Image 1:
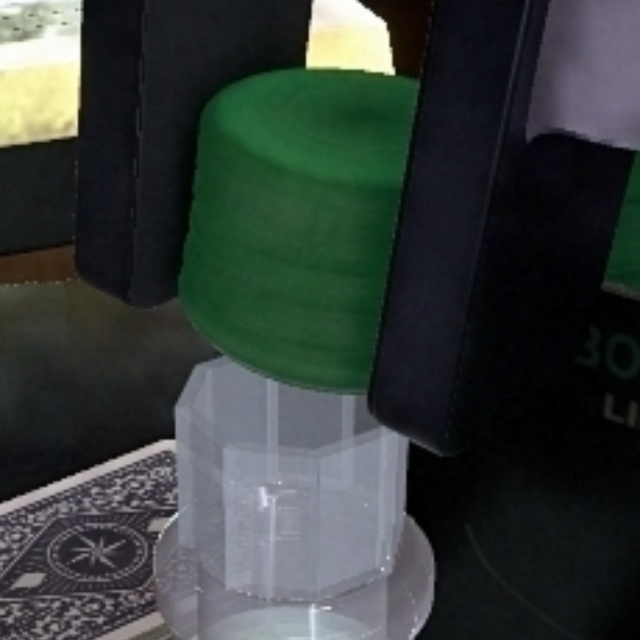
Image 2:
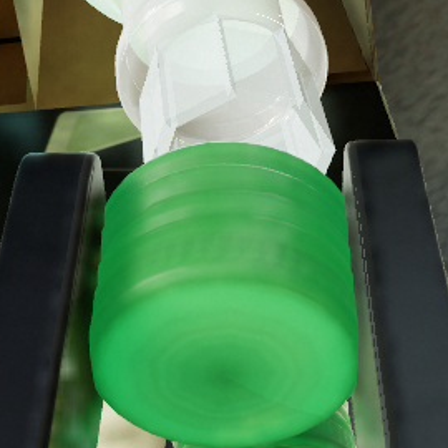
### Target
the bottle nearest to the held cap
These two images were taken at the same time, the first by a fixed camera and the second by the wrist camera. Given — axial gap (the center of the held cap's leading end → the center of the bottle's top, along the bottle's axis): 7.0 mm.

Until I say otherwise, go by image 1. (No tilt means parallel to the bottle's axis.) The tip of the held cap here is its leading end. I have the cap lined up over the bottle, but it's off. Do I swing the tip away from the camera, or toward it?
Toward the camera.
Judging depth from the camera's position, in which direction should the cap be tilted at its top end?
Away from the camera's position
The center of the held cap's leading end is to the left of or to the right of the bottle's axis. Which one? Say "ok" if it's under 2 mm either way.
right
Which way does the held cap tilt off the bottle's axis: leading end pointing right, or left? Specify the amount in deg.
left, 7°
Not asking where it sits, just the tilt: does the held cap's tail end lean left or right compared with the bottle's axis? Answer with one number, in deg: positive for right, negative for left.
7
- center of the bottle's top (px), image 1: [293, 397]
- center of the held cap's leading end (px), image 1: [329, 322]
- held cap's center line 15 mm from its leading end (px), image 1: [356, 156]
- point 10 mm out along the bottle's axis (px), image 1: [294, 291]
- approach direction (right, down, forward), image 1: [0.05, 0.87, 0.49]
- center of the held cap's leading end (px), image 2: [227, 225]
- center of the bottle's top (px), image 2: [240, 164]
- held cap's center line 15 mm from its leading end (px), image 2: [226, 345]
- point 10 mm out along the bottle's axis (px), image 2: [252, 228]
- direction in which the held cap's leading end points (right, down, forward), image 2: [-0.02, -0.59, 0.81]
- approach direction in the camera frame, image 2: [-0.14, -0.55, 0.83]
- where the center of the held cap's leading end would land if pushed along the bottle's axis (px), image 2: [220, 180]
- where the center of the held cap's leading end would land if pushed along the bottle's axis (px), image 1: [328, 396]
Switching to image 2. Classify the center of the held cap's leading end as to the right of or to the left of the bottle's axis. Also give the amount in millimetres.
left, 2.4 mm
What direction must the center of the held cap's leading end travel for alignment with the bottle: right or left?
right
